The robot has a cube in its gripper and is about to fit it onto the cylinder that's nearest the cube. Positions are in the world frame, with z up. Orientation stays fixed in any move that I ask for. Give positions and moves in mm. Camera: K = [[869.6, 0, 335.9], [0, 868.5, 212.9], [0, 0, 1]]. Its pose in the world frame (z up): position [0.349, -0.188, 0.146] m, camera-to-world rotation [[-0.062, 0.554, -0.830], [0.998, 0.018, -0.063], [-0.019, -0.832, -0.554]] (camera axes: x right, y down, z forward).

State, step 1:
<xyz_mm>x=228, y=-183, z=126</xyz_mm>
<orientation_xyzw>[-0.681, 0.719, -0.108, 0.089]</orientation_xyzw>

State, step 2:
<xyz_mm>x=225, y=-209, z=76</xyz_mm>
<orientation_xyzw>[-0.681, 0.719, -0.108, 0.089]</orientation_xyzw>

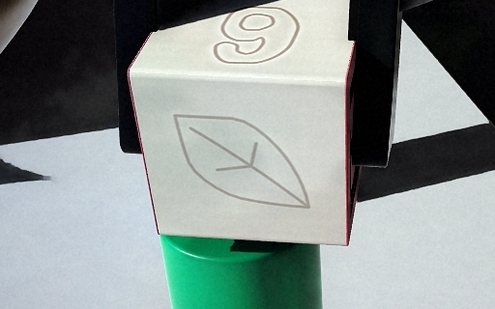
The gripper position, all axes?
x=225, y=-209, z=76
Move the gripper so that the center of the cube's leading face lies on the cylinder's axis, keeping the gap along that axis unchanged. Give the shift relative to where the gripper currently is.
x=-3, y=-6, z=0
